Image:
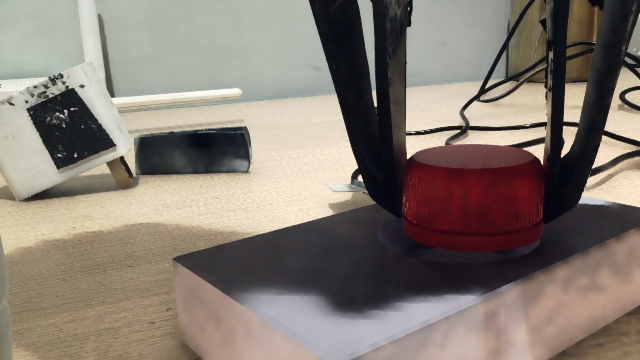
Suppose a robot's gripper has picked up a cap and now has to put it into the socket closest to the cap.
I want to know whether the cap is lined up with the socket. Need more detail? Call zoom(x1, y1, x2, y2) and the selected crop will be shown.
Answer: zoom(310, 30, 640, 360)
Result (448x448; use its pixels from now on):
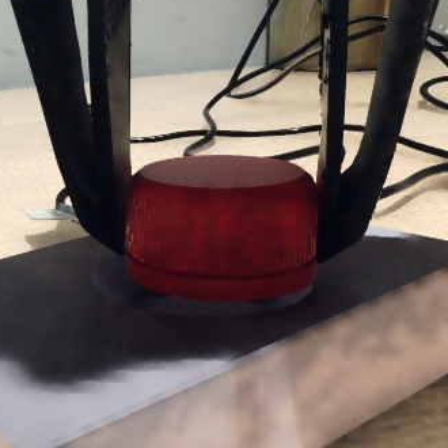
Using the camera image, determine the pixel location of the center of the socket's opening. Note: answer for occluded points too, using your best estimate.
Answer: (198, 276)
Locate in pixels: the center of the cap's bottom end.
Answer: (218, 268)
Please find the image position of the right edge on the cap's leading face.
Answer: (315, 271)
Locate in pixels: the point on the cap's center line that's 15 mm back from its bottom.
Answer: (219, 181)
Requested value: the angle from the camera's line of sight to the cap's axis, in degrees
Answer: 71°
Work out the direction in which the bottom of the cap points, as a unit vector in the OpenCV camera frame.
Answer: [0.05, 0.97, 0.24]
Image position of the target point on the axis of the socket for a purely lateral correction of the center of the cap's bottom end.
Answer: (198, 268)
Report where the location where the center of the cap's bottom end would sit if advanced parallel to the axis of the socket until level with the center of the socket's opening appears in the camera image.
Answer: (218, 277)
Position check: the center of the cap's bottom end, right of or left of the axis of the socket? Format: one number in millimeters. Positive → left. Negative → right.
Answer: -3.3
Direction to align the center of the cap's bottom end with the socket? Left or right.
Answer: Left
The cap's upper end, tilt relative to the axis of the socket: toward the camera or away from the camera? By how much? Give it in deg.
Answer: 0°
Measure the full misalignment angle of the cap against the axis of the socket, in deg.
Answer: 0°
